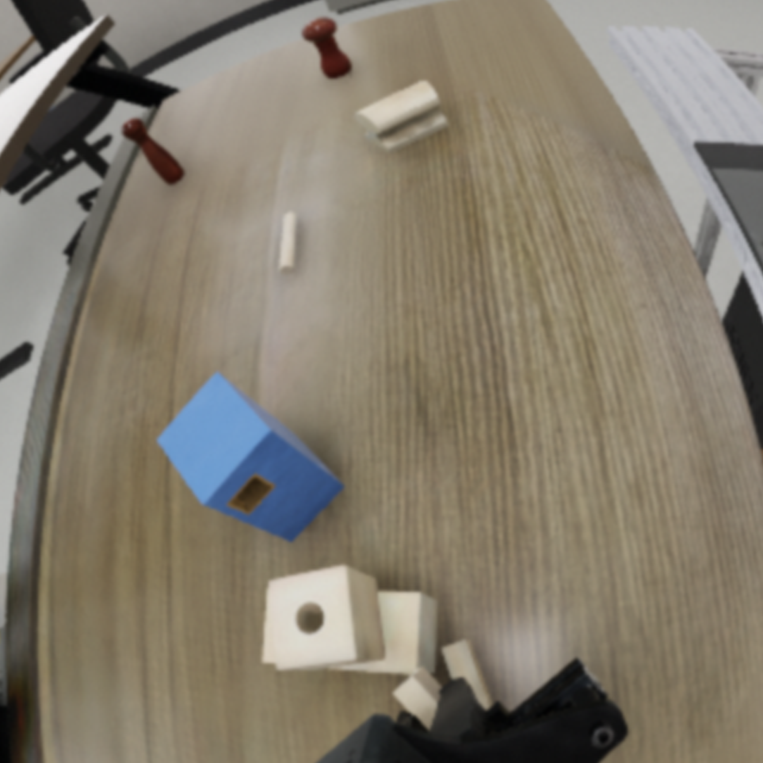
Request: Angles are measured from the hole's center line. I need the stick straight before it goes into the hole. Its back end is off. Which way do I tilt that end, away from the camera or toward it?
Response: Toward the camera.

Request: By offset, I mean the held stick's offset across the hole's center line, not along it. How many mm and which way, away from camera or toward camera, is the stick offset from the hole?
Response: 7.1 mm away from the camera.
